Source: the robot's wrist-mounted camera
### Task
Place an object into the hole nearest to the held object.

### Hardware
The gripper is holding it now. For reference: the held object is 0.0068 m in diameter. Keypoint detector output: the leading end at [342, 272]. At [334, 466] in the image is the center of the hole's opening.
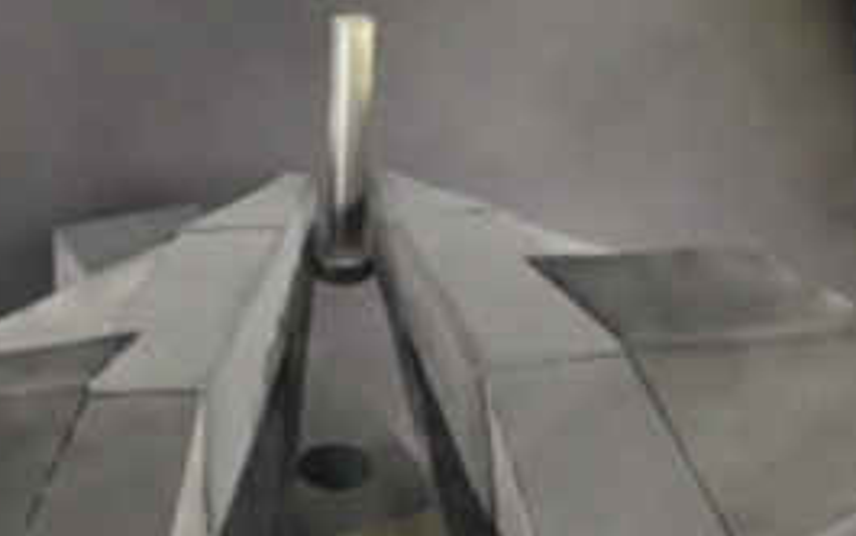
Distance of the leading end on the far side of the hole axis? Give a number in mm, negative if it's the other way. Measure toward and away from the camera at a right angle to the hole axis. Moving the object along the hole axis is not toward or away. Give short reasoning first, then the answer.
Leading end at [342, 272], hole at [334, 466]
Gap along the axis ≈ 21.2 mm
Pushed straight in, it lands at [337, 439]
Its miss has a component of 26.7 px away from the camera
Scale that way ≈ 5.3 px/mm
Offset = 26.7 / 5.3 = 5.0 mm
=> 5.0
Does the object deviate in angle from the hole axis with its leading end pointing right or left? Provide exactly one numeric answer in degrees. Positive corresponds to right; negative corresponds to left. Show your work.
Leading end at [342, 272]
20 mm back along its center line: [347, 100]
If it were straight, that would be at [348, 101]
The difference has a component of 0.4 px left
At about 9.62 px/mm, that's 0.4 / 9.62 = 0.0 mm
Its tail end leans asin(0.0 / 20) = 0° that way
=> 0
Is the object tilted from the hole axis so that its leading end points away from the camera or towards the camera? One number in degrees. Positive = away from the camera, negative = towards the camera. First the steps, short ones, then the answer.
If it were straight, the object would be seen about 62° from end-on
It's seen about 63° from end-on
Its tail end leans 63 - 62 = 1° away from the camera, so its leading end points towards the camera
=> -1
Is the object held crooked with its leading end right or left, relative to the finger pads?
left
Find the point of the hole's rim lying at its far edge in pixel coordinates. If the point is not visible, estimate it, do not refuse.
[335, 443]
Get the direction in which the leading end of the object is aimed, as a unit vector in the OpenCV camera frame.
[-0.03, 0.95, 0.32]
